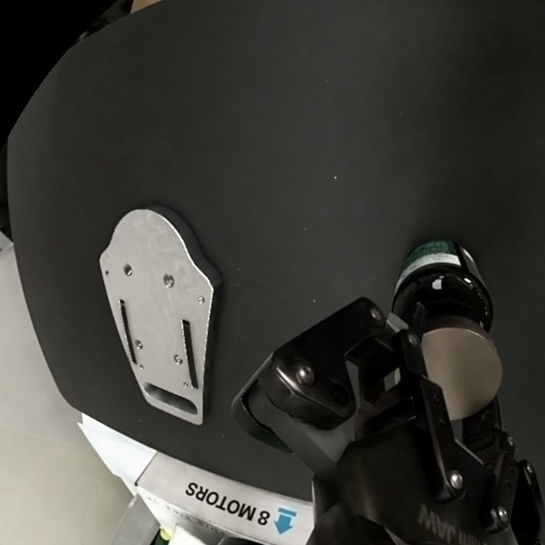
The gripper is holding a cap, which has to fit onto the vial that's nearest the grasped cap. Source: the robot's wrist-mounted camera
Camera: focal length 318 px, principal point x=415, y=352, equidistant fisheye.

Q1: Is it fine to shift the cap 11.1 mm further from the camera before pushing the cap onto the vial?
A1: No. That move goes the wrong way. Swing the cap's tail end 5° further from the camera, pivoting on its leading end. Shift the cap 11.1 mm nearer to the camera. Then push it straight on.

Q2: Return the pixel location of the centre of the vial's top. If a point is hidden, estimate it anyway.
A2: x=444, y=339

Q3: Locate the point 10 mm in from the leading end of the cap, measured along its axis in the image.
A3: x=447, y=370

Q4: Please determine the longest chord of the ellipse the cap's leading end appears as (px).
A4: 98 px

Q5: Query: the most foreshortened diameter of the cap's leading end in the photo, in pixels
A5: 87 px

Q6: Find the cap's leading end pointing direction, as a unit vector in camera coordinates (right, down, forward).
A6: [0.03, -0.45, 0.89]

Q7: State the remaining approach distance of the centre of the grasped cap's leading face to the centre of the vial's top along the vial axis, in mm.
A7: 5.3 mm

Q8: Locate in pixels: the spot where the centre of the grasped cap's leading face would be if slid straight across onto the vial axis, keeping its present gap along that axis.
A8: x=445, y=344

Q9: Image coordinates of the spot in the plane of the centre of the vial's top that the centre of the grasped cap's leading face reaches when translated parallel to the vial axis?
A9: x=446, y=356

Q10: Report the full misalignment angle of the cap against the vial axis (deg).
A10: 5°

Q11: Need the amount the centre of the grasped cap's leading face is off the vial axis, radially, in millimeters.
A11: 11.1 mm
